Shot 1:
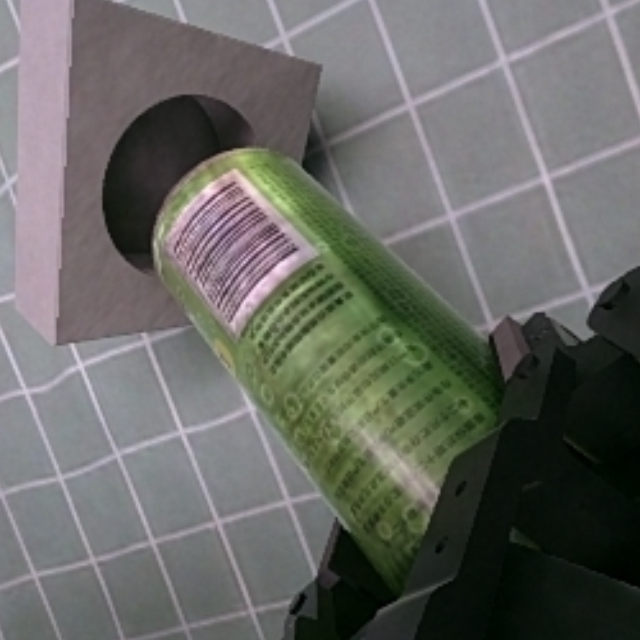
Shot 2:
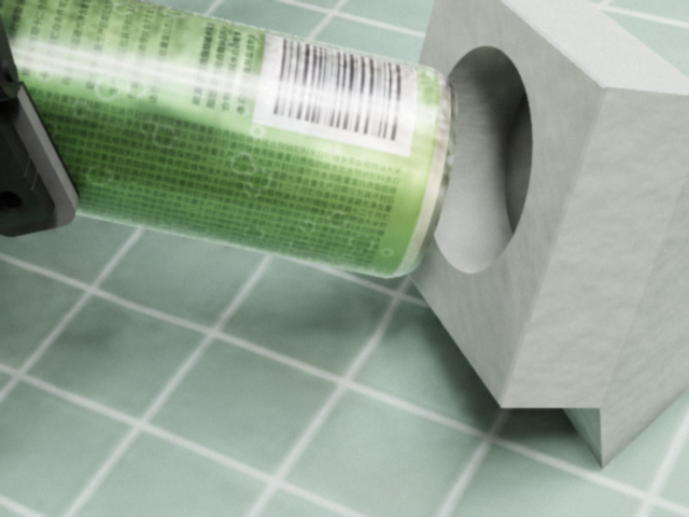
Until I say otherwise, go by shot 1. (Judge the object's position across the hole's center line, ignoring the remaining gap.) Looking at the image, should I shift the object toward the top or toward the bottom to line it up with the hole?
Shift it toward the top of the image.
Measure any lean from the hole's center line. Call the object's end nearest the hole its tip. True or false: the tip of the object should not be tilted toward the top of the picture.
True
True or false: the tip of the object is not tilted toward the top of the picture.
False
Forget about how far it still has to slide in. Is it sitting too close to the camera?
No
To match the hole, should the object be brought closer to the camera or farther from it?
Closer
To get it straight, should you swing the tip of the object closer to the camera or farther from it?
farther
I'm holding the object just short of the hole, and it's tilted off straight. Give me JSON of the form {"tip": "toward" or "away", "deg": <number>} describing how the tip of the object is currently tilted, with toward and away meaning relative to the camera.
{"tip": "toward", "deg": 4}
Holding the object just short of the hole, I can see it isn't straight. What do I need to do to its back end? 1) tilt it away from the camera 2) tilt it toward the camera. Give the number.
2
